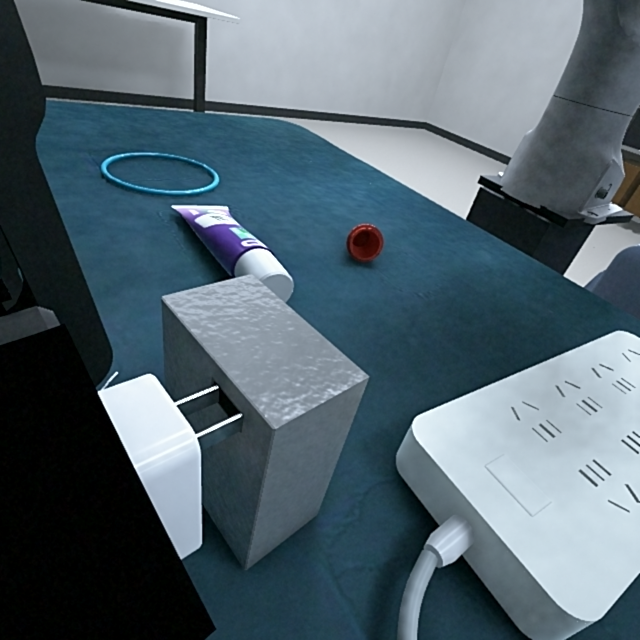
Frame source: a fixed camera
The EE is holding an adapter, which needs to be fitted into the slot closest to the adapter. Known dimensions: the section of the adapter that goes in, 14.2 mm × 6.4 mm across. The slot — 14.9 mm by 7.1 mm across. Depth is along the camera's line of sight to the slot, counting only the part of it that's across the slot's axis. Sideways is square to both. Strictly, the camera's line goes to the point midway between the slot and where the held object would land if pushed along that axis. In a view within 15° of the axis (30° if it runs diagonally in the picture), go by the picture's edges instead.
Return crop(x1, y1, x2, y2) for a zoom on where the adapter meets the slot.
crop(90, 340, 300, 550)
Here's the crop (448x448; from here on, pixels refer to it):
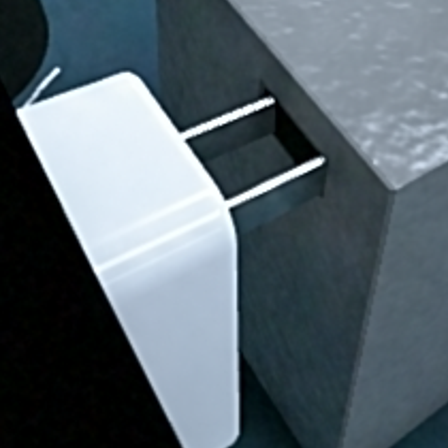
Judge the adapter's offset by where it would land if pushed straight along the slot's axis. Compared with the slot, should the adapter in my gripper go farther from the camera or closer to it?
It should go farther from the camera.
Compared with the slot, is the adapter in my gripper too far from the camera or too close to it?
It's too close to the camera.
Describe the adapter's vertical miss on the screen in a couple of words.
Too far down
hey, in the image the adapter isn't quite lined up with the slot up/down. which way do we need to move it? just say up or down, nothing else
up
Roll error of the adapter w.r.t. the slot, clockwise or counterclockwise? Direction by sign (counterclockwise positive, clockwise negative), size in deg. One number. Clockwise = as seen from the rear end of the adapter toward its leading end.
+4
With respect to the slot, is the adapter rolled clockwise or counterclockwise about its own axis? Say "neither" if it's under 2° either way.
counterclockwise
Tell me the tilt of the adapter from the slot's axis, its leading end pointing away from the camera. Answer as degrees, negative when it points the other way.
-1
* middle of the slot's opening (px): [290, 137]
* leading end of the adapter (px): [298, 142]
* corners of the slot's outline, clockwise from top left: [264, 85], [322, 156], [318, 190], [262, 119]
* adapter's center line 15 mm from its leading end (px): [189, 191]
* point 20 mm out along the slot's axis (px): [150, 202]
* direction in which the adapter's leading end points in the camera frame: [0.75, -0.27, 0.61]
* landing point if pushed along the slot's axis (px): [308, 137]
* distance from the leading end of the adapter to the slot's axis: 5.6 mm
